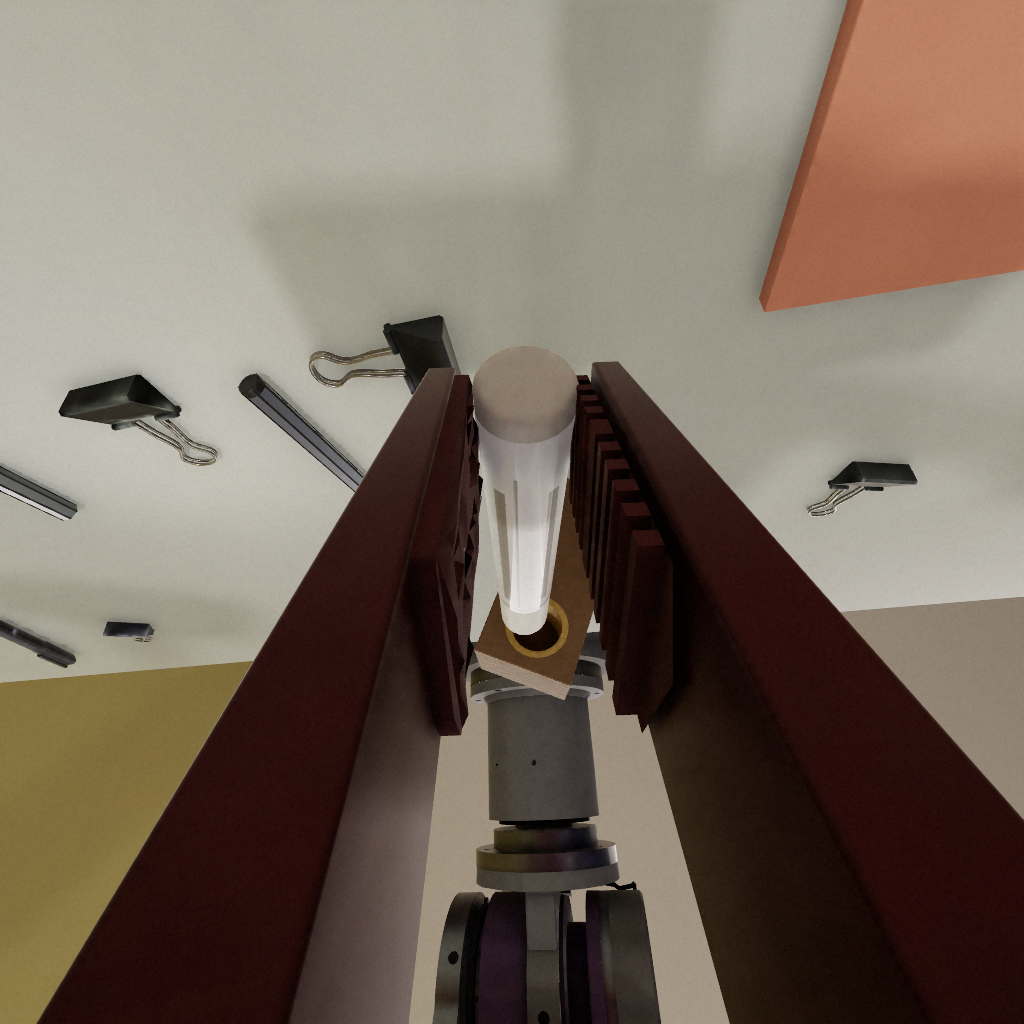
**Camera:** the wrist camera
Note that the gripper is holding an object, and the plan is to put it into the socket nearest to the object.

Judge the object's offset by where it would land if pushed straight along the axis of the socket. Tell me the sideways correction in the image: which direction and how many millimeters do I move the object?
Right, 4.4 mm
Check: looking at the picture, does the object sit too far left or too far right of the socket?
Too far left
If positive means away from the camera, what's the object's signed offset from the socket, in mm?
-2.7 mm
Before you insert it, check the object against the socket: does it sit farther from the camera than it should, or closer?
Closer
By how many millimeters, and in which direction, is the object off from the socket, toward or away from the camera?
2.7 mm toward the camera
